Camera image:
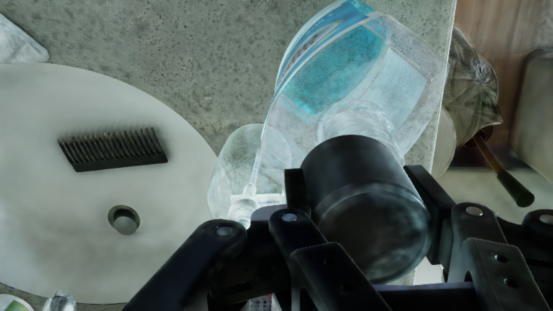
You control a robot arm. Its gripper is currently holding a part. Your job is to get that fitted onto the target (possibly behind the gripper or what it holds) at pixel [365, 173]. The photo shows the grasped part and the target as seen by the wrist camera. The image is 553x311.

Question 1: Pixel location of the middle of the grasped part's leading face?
(349, 181)
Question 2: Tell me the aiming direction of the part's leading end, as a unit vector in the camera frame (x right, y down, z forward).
[-0.01, -0.38, 0.92]
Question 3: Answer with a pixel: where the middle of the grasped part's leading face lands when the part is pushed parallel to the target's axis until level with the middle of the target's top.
(345, 166)
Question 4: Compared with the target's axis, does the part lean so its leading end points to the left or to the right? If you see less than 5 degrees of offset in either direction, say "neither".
neither
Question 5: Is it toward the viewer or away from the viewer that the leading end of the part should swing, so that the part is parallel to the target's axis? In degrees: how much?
0 degrees
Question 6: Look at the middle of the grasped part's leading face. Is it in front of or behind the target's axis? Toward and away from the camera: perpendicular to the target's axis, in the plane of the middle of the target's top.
In front
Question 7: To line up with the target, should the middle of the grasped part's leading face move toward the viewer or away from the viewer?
Away
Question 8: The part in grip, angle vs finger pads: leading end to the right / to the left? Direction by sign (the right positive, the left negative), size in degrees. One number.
1
